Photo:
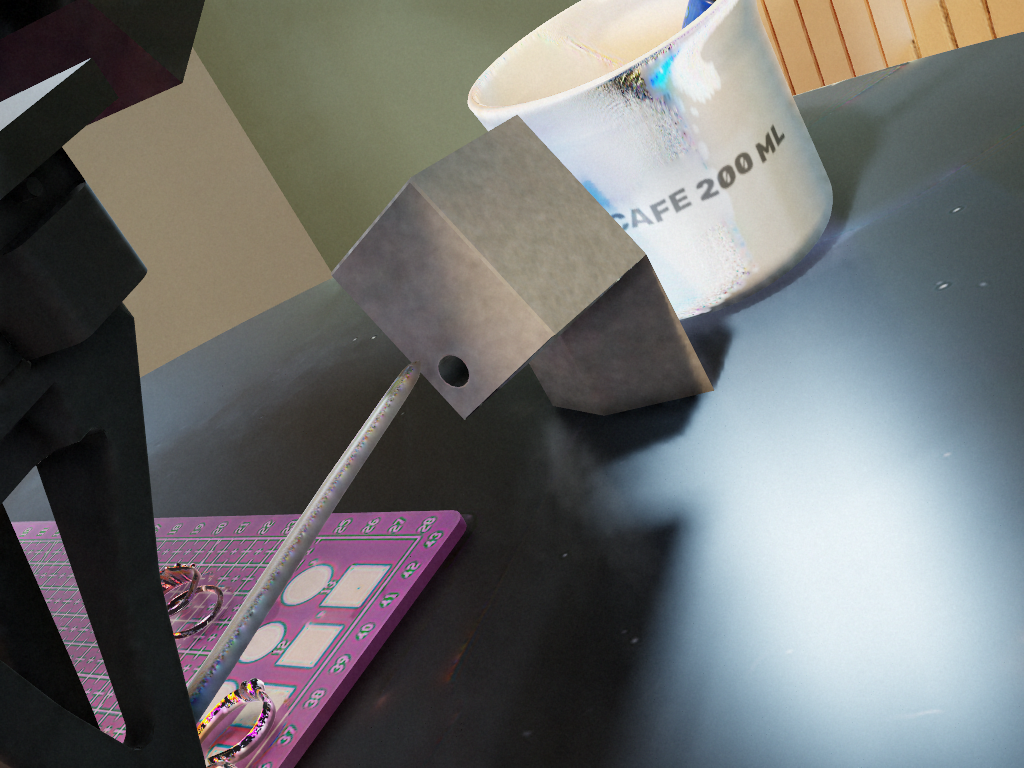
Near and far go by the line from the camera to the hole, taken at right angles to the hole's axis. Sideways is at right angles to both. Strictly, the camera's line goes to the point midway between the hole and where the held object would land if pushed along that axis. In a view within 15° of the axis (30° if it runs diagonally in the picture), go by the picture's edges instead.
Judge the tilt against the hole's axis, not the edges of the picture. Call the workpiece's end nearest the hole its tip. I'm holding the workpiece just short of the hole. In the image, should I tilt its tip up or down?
Down

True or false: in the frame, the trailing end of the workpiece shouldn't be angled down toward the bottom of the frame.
True

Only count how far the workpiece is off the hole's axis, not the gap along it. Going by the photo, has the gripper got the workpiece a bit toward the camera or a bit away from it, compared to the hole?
A bit away from the camera, 1.6 mm.

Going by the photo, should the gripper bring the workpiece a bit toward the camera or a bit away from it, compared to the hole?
A bit toward the camera, 1.6 mm.

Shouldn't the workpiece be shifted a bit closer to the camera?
Yes

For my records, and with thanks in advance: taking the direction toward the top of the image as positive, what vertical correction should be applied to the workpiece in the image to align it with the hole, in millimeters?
-6.1 mm

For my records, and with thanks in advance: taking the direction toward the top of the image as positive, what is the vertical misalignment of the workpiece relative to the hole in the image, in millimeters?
+6.1 mm
